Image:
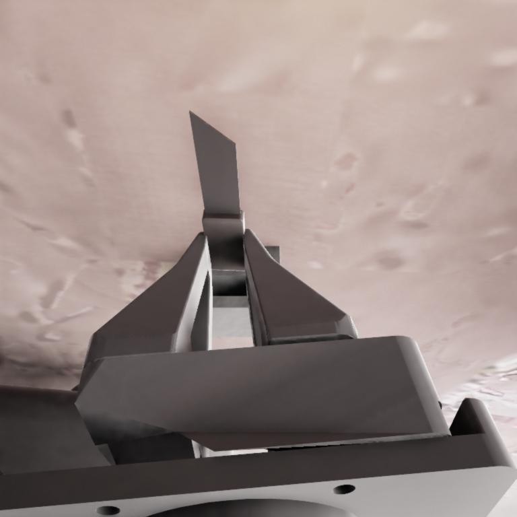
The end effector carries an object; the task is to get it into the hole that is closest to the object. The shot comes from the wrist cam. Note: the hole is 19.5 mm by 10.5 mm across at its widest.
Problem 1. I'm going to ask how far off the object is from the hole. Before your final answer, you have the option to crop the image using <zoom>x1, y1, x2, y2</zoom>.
<zoom>140, 140, 330, 330</zoom>
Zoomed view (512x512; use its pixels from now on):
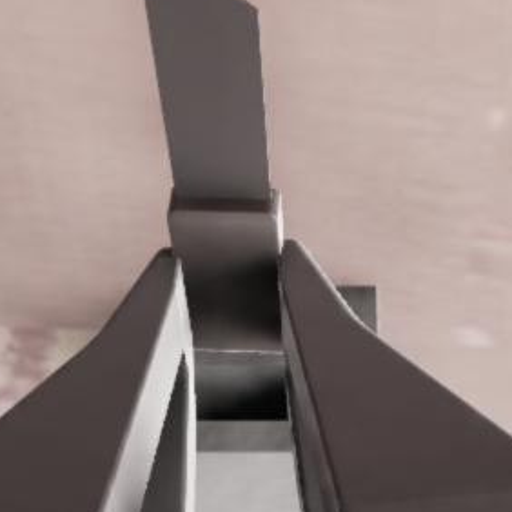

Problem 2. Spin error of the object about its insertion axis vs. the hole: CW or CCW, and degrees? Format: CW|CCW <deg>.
CW 2.5

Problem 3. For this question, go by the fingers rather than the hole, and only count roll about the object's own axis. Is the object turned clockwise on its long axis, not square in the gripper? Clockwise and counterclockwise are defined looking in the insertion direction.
Yes

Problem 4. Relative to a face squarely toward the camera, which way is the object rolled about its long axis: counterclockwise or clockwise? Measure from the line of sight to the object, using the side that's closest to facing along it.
Clockwise

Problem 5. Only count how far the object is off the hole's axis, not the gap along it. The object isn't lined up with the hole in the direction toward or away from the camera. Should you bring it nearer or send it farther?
Farther

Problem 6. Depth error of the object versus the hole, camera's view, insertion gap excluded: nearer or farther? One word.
nearer
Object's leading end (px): x=239, y=339
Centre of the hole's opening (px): x=246, y=392
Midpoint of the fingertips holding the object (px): x=232, y=279
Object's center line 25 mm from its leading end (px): x=226, y=225
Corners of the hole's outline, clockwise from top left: x=187, y=364, x=309, y=364, x=307, y=420, x=182, y=420
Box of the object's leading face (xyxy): [189, 324, 288, 355]
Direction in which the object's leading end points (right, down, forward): [0.02, 0.60, 0.80]
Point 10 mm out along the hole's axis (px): x=242, y=355
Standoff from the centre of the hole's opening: 18.5 mm
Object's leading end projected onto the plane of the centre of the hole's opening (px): x=247, y=409
